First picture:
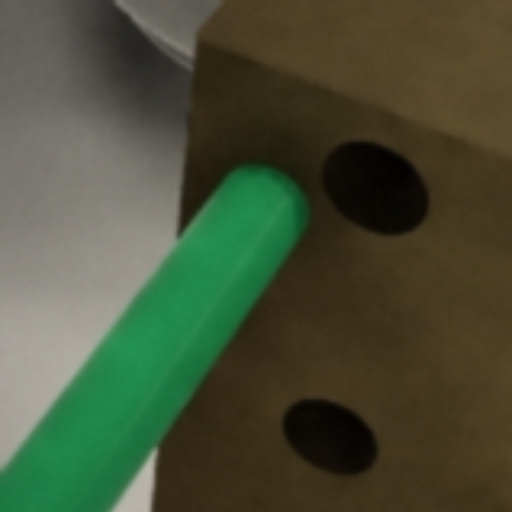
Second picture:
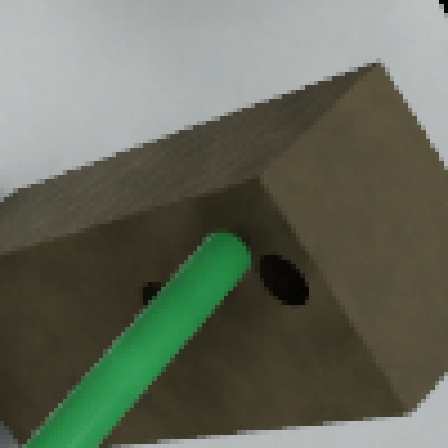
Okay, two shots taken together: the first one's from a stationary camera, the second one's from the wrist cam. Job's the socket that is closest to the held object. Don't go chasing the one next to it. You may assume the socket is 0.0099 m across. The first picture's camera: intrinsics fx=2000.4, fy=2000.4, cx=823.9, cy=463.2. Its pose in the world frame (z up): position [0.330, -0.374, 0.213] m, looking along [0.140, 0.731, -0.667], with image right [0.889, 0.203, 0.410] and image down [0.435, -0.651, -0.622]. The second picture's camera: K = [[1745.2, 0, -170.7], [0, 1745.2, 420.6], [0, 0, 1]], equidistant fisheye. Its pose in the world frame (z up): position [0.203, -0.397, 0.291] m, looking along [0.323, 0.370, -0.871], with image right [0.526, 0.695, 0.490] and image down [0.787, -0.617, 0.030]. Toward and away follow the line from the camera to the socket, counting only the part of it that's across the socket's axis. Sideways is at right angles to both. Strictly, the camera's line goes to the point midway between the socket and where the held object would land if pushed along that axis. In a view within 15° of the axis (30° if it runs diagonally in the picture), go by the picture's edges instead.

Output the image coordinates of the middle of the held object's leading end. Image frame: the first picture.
(265, 205)
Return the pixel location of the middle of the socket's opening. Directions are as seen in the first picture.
(375, 189)
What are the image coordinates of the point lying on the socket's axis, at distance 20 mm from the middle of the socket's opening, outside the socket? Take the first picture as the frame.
(284, 324)
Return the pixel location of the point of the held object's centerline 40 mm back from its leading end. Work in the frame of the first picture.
(69, 481)
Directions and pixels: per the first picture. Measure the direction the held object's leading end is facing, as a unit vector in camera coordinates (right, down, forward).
[0.13, -0.60, 0.79]
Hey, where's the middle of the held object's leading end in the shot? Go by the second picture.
(229, 252)
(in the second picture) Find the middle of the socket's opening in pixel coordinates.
(283, 280)
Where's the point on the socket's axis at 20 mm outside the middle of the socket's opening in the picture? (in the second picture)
(207, 357)
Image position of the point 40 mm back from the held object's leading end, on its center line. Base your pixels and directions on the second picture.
(87, 417)
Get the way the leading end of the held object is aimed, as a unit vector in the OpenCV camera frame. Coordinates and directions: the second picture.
[0.63, -0.64, 0.44]
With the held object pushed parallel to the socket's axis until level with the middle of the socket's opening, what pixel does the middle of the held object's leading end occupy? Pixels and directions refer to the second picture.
(241, 239)
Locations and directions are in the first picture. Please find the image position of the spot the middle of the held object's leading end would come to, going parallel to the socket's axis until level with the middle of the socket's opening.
(280, 184)
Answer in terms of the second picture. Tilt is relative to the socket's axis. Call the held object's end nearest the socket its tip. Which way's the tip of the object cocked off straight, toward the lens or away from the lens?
Away
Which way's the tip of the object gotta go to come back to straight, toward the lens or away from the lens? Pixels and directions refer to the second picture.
Toward
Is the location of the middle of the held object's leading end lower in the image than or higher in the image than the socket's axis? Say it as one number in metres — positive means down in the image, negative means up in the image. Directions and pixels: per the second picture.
-0.009
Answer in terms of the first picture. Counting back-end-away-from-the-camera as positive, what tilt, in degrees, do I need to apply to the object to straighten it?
5.8 degrees
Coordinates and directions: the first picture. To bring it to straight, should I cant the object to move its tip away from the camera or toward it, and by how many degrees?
Tip toward the camera, 5.8°
